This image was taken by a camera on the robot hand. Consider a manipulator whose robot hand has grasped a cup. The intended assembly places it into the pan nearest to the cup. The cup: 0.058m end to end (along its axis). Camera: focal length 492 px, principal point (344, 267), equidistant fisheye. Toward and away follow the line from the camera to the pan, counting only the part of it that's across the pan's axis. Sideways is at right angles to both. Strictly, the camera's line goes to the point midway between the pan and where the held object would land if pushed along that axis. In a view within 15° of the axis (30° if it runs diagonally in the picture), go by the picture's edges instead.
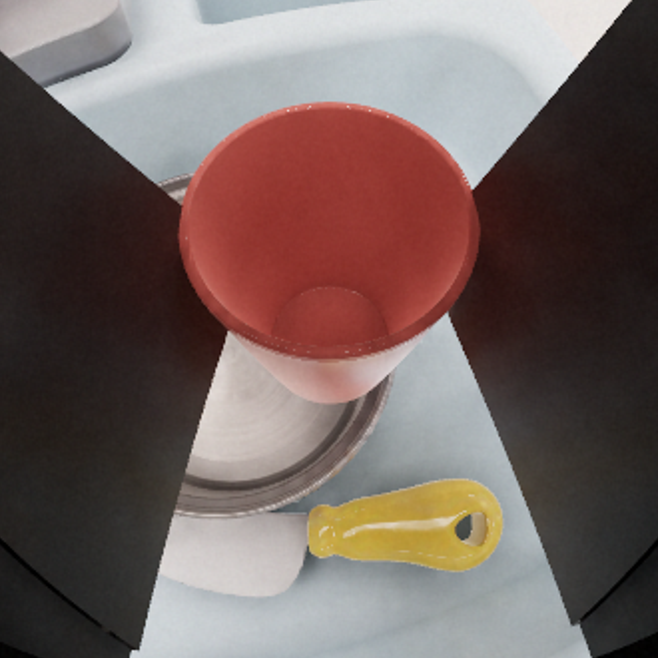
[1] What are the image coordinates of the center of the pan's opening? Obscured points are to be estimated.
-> (209, 327)
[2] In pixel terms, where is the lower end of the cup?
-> (330, 342)
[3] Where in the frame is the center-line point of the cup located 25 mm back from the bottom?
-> (329, 302)
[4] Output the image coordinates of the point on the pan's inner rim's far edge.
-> (170, 185)
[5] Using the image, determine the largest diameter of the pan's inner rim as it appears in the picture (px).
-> 344
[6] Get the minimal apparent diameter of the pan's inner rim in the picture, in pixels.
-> 329
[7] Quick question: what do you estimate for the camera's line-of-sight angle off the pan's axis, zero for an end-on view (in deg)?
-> 21
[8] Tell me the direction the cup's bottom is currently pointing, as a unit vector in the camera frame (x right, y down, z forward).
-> [-0.02, 0.45, 0.89]
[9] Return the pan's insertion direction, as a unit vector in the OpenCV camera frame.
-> [-0.05, 0.40, 0.91]
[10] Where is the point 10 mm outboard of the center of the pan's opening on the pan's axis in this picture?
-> (201, 315)
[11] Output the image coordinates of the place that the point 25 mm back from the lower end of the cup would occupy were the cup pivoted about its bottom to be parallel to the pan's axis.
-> (332, 309)
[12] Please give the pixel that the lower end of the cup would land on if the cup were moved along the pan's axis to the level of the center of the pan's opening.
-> (329, 349)
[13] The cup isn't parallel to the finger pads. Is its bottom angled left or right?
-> Left
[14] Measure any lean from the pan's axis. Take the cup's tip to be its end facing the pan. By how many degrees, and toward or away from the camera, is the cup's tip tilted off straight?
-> 4 degrees, toward the camera.
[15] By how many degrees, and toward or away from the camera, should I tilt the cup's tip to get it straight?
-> 4 degrees, away from the camera.
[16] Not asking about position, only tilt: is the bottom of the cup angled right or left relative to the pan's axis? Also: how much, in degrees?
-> 0°
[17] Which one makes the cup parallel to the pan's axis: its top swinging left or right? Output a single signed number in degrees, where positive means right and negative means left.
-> 0
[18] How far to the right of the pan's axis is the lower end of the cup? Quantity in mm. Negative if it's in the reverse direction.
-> 27.5
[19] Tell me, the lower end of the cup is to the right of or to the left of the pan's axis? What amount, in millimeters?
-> 27.5 mm right
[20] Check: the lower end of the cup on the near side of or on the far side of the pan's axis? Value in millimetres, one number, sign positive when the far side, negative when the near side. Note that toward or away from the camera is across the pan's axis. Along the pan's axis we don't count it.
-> -16.4
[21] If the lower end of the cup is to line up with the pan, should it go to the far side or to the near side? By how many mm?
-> 16.4 mm to the far side
